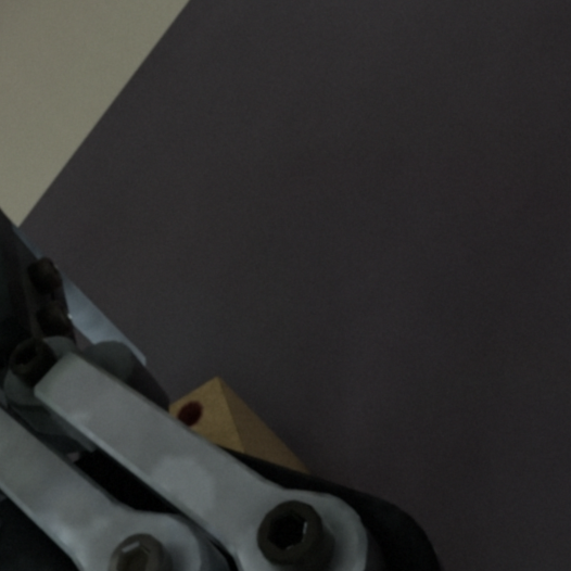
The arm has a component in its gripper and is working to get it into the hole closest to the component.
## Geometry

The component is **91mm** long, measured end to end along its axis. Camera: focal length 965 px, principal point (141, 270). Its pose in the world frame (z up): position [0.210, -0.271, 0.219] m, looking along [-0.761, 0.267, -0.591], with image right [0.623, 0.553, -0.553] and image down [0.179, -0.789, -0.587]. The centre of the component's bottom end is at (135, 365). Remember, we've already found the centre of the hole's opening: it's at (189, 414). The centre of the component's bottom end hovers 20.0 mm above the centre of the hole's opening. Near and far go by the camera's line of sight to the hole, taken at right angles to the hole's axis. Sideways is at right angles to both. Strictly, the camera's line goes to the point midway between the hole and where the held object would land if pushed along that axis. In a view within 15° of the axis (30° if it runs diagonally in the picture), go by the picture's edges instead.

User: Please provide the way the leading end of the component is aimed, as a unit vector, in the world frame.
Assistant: [-0.20, 0.03, -0.98]
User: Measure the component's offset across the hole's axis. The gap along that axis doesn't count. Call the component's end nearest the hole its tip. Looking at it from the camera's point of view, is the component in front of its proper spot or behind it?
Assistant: behind
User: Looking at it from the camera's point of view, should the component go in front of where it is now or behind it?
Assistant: front
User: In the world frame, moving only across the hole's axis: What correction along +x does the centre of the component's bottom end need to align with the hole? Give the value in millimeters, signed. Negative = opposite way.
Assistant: 4
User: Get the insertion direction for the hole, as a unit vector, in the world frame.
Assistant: [0.00, 0.00, -1.00]
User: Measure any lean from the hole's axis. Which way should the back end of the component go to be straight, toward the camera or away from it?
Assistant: Away from the camera, by 11°.
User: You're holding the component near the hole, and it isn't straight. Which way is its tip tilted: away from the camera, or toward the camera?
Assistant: away
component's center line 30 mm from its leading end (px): (73, 304)
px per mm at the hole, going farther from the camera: 2.8
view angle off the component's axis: 39°
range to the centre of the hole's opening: 24.2 cm
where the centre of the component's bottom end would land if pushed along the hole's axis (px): (179, 407)
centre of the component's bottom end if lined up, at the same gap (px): (145, 372)
